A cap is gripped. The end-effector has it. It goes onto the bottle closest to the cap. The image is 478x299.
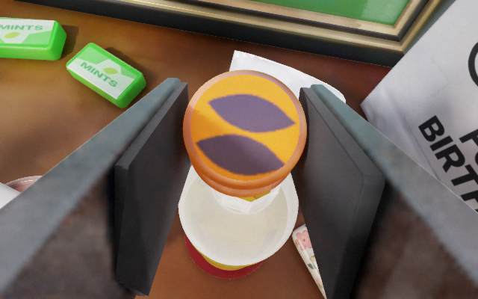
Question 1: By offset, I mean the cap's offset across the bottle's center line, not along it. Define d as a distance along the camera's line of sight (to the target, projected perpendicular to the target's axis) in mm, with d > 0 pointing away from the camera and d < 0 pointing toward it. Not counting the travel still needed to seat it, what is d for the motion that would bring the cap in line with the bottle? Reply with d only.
-1.7
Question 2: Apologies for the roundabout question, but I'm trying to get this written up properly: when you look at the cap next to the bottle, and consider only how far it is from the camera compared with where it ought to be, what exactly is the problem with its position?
It's too far from the camera
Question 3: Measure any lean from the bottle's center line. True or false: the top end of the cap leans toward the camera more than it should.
True
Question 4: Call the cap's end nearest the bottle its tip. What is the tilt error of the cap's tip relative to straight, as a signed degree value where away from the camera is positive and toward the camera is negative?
+10.1°
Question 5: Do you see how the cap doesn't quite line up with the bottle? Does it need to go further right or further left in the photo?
It needs to go further right.
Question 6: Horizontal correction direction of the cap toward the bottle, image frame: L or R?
R
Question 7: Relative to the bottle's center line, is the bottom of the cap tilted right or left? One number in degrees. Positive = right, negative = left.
0.1
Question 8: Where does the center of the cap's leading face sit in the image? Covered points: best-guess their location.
x=242, y=142
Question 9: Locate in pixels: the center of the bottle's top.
x=248, y=167
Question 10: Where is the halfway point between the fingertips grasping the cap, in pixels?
x=243, y=127
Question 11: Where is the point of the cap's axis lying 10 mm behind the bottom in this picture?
x=243, y=135
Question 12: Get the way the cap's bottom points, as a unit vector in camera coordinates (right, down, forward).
[-0.02, 0.19, 0.98]
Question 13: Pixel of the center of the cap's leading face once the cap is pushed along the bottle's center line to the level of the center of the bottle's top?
x=239, y=160
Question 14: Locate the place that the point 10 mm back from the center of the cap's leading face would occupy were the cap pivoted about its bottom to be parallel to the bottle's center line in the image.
x=245, y=129
